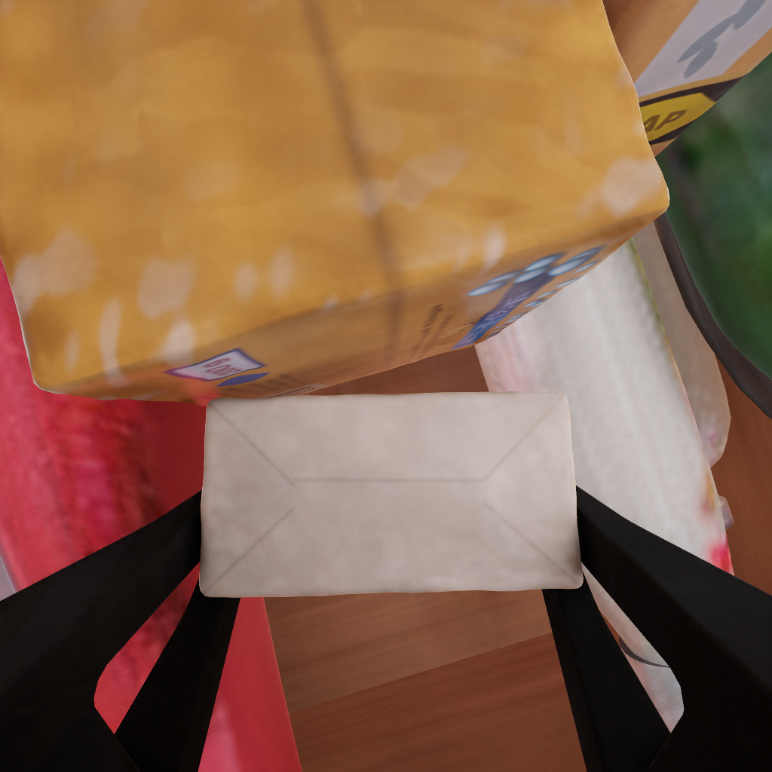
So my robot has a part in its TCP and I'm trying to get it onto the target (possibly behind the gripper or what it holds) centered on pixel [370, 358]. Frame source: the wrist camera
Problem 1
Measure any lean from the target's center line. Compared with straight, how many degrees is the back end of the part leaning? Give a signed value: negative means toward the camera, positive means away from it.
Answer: -4.8°

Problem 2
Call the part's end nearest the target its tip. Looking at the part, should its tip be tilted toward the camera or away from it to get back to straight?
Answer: toward

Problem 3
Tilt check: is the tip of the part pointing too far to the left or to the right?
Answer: right

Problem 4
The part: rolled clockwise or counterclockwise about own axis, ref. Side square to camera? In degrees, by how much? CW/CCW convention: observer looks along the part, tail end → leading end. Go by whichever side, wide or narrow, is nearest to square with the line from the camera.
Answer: 0.4° counterclockwise

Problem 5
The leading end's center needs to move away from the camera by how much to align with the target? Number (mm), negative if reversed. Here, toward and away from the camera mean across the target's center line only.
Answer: -15.3

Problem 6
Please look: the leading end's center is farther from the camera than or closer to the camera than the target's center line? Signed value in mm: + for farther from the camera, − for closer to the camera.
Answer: 15.3

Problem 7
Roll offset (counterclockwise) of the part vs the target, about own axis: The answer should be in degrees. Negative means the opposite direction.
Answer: 1.2
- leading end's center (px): (387, 407)
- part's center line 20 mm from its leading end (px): (388, 482)
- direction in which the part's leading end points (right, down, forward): [-0.02, -0.99, 0.15]
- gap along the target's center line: 11.9 mm
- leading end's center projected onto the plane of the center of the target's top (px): (374, 365)
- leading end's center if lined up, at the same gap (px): (384, 406)
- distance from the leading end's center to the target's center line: 15.3 mm
